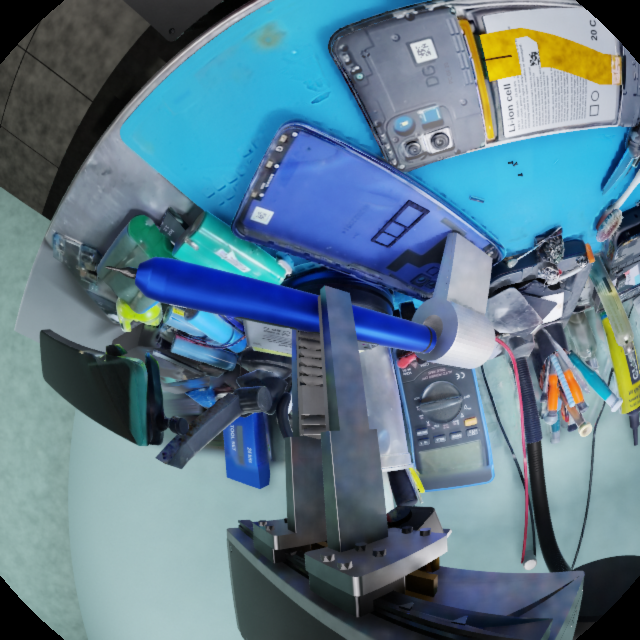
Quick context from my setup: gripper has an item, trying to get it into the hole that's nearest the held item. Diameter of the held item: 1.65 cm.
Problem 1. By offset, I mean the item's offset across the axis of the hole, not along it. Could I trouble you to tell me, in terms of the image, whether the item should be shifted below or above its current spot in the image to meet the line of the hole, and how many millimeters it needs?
Above, 7.4 mm
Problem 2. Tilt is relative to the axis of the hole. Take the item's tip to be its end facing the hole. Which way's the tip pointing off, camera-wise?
Away from the camera.
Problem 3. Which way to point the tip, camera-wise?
Toward the camera.
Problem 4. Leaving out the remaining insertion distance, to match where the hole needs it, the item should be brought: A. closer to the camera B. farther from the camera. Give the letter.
B
